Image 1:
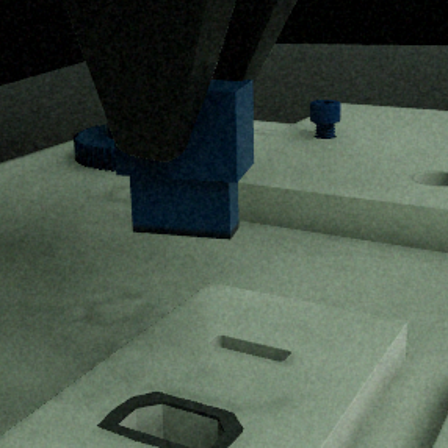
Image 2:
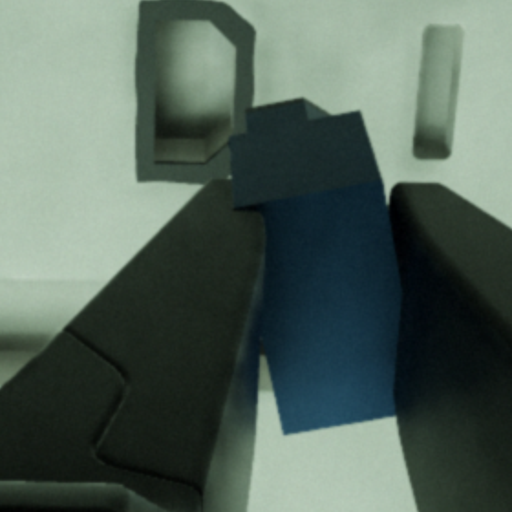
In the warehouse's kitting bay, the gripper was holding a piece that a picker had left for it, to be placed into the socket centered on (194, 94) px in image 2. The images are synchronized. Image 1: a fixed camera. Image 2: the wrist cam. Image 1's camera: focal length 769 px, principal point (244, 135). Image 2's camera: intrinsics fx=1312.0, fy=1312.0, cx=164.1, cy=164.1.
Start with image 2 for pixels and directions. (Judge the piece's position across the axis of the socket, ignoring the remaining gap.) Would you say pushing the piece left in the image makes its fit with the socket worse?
No
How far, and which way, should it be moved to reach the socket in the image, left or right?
10.5 mm left
